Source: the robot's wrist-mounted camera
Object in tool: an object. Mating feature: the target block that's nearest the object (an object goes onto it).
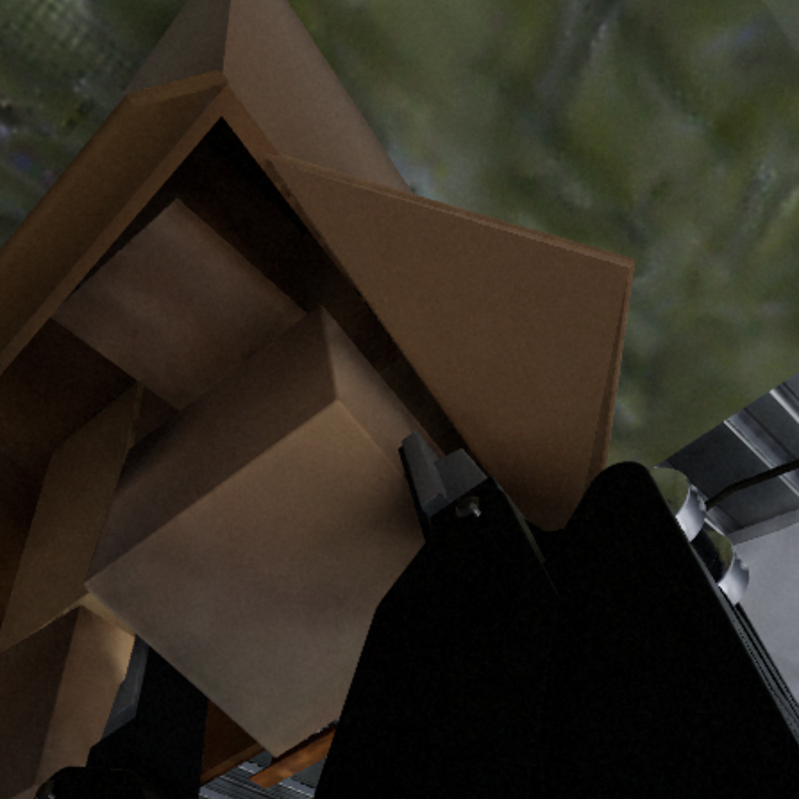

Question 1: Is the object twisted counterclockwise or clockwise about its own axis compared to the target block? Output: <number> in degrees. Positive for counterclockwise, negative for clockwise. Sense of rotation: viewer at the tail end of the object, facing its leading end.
-5.1
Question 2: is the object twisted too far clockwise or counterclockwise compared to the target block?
clockwise
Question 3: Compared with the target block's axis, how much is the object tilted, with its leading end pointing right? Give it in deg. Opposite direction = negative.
1.5
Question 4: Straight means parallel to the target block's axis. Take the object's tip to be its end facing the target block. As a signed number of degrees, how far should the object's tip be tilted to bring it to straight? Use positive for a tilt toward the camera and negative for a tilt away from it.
+14.1°
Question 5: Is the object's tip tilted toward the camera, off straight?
No.
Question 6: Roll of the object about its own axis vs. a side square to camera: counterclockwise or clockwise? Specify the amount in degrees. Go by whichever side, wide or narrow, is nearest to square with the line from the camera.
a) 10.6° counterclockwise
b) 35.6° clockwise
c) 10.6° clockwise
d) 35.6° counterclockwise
d
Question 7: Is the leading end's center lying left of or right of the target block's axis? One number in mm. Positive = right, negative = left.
33.8
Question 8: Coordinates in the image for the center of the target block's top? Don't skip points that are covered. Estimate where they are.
(179, 315)
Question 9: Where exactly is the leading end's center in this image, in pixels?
(296, 460)
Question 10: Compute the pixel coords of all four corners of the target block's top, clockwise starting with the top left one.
(46, 316), (176, 195), (308, 313), (181, 415)
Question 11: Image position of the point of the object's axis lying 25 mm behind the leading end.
(299, 513)
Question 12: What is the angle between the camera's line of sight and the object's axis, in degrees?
28.2
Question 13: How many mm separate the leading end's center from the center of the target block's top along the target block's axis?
64.2 mm
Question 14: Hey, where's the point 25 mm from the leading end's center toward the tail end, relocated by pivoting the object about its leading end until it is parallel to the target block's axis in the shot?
(300, 534)
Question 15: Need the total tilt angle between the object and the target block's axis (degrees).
14.1
